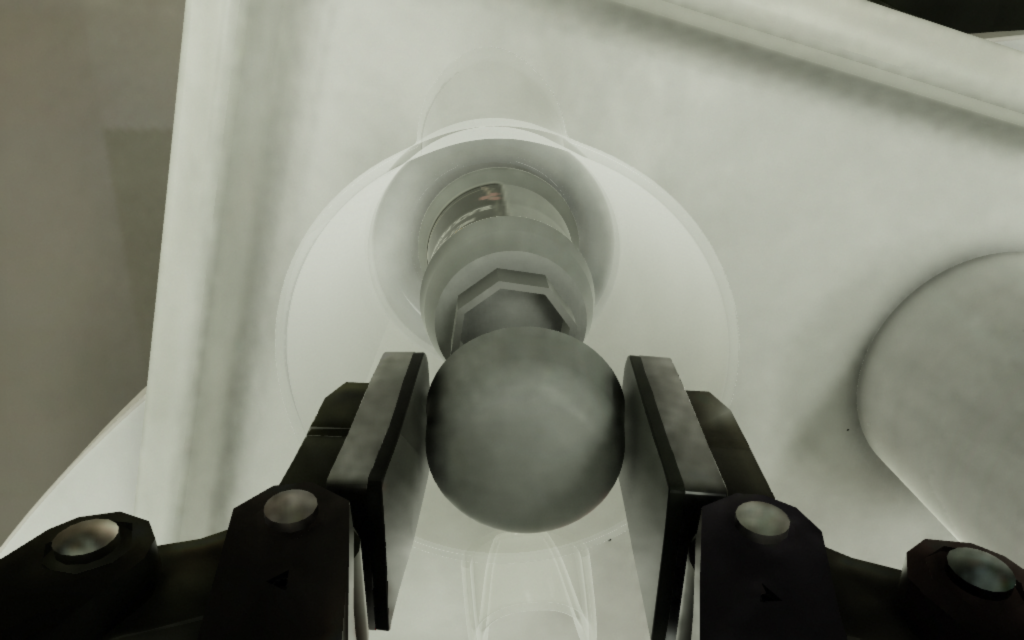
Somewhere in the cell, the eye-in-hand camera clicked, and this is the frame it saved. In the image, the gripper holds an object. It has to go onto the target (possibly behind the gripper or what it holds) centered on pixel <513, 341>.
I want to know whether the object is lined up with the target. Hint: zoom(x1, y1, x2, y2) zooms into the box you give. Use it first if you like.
zoom(300, 230, 670, 600)
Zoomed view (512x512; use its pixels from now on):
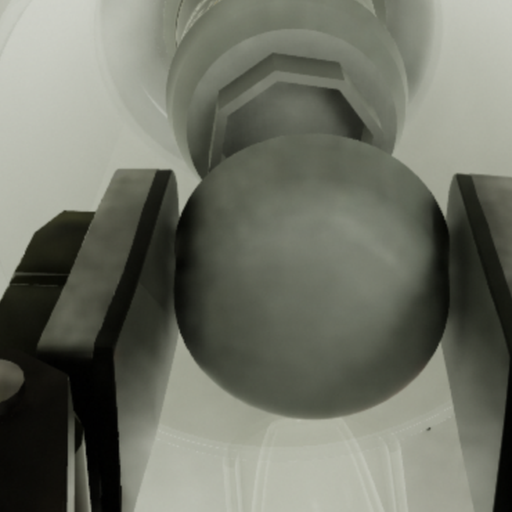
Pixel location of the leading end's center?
(311, 260)
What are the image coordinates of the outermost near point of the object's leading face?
(291, 134)
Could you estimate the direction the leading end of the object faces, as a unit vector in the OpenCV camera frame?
[0.03, -0.40, 0.92]
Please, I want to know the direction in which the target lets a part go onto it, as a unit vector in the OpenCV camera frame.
[-0.06, -0.36, 0.93]
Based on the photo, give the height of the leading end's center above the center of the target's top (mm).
31
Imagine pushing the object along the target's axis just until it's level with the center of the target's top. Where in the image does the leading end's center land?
(295, 154)
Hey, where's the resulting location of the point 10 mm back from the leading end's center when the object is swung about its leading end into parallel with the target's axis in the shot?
(319, 306)
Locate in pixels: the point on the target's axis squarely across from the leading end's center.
(312, 259)
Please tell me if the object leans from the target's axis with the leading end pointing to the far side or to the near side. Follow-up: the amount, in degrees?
1° to the near side
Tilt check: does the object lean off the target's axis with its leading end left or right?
right
